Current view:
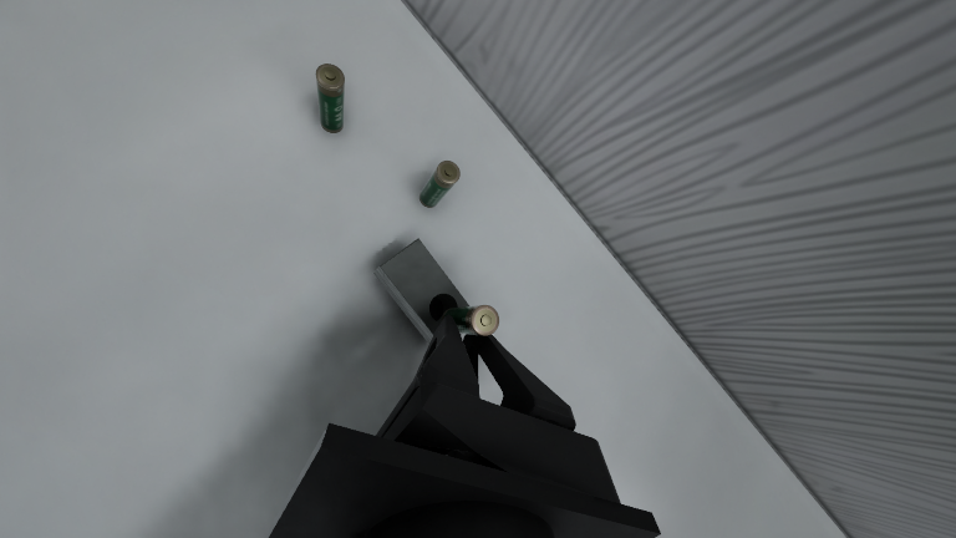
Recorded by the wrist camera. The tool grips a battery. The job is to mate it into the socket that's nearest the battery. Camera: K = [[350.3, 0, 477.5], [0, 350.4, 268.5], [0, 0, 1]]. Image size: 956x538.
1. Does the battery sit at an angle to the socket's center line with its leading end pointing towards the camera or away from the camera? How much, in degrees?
0°
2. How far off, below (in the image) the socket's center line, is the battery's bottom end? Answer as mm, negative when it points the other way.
+7
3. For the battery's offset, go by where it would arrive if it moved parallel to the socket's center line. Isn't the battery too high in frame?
No
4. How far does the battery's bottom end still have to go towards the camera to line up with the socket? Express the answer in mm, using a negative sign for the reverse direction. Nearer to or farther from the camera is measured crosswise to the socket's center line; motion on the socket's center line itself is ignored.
+5
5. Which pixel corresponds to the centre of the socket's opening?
(443, 308)
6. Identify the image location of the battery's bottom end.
(452, 320)
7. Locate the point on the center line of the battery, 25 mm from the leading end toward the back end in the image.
(467, 320)
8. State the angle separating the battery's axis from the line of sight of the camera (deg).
18
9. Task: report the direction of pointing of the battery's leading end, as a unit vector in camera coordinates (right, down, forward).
[-0.37, 0.13, 0.92]
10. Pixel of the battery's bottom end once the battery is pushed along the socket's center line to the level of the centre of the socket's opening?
(452, 320)
